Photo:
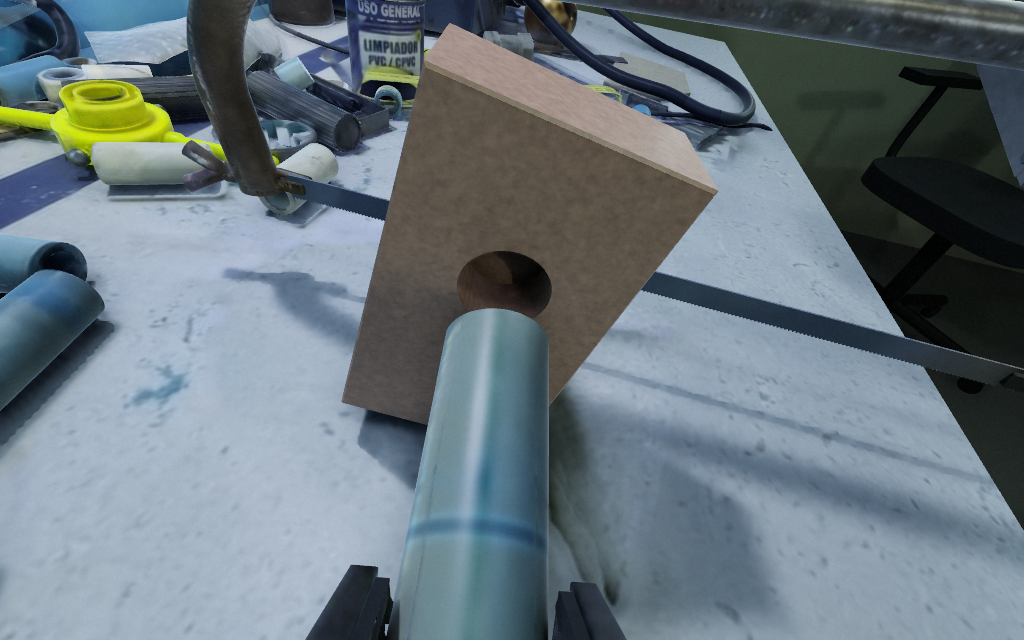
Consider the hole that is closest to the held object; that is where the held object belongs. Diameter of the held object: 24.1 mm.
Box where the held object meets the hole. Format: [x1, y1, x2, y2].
[160, 40, 760, 640]
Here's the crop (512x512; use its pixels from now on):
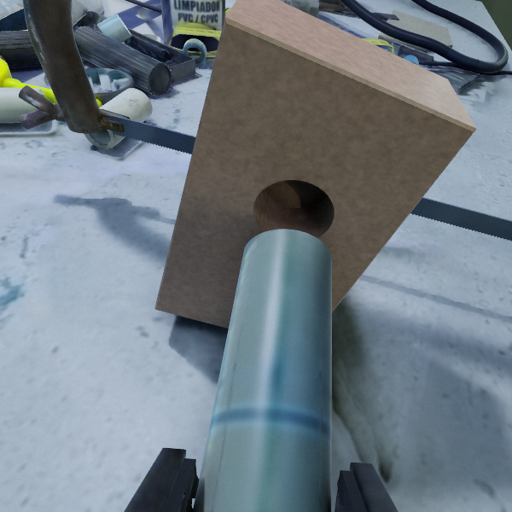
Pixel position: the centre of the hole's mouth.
(293, 213)
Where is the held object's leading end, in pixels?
(287, 257)
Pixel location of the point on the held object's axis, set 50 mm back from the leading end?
(267, 462)
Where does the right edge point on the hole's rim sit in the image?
(333, 217)
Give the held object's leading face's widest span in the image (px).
88 px
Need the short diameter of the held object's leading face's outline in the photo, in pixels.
55 px
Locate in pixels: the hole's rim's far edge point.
(290, 242)
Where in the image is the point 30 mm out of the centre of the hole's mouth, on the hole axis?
(286, 288)
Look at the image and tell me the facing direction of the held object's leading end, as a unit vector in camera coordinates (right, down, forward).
[0.06, -0.75, 0.66]
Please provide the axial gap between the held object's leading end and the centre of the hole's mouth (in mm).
19 mm
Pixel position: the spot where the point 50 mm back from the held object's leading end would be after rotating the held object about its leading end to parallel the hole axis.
(267, 455)
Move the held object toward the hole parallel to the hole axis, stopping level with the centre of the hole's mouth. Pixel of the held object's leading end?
(292, 213)
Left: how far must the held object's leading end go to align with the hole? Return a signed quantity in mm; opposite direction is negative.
0
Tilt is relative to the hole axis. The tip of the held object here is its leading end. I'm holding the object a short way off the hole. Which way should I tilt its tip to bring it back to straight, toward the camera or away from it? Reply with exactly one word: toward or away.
away
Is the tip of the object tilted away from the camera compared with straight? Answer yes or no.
no
